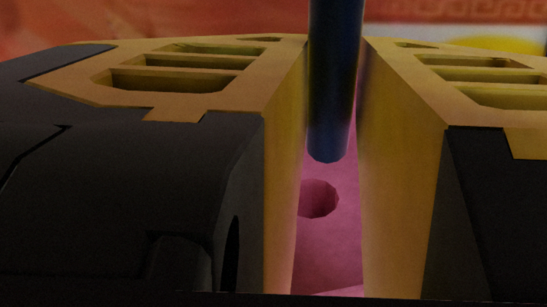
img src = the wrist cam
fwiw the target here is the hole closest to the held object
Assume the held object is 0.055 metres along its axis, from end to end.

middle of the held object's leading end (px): (327, 146)
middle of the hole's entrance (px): (311, 198)
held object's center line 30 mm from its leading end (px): (334, 34)
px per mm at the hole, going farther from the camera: 3.8
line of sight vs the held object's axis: 29°
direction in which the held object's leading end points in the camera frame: [-0.03, 0.55, 0.83]
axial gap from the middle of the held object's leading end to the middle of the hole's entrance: 24 mm
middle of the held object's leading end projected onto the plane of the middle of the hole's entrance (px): (322, 243)
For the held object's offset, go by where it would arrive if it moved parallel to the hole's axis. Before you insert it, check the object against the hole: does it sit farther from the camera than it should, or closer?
Closer
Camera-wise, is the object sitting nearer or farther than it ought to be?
nearer
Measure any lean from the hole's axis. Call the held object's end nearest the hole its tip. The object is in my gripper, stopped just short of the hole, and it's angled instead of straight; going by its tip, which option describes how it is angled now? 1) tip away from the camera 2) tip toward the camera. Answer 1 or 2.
1
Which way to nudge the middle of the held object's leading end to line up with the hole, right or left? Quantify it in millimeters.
left, 2 mm
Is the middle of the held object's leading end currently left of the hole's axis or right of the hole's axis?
right
